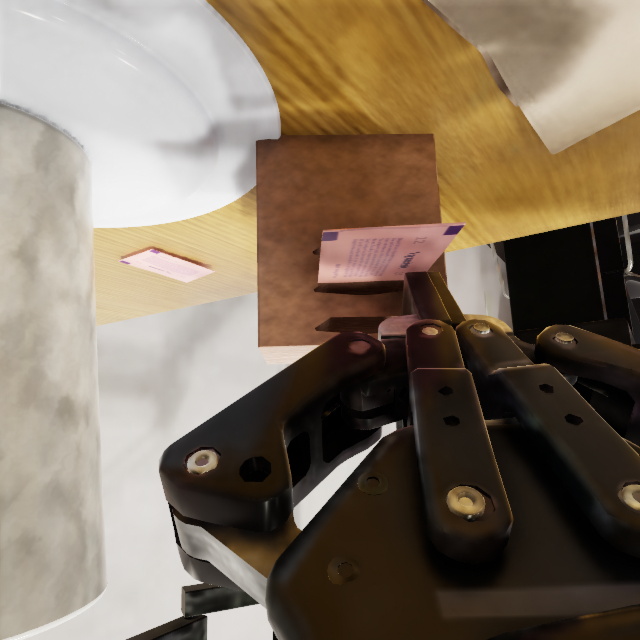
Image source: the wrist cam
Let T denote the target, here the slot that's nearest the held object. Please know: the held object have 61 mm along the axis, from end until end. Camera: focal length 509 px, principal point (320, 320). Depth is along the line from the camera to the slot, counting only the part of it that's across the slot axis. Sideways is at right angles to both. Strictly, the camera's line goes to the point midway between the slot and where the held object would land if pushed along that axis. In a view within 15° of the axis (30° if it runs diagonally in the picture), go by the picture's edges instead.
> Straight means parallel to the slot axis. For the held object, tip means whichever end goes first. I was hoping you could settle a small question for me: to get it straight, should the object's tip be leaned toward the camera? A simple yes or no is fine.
Yes
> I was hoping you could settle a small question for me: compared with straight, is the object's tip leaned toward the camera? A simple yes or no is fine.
No
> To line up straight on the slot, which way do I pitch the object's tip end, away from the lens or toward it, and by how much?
Toward the lens, 5°
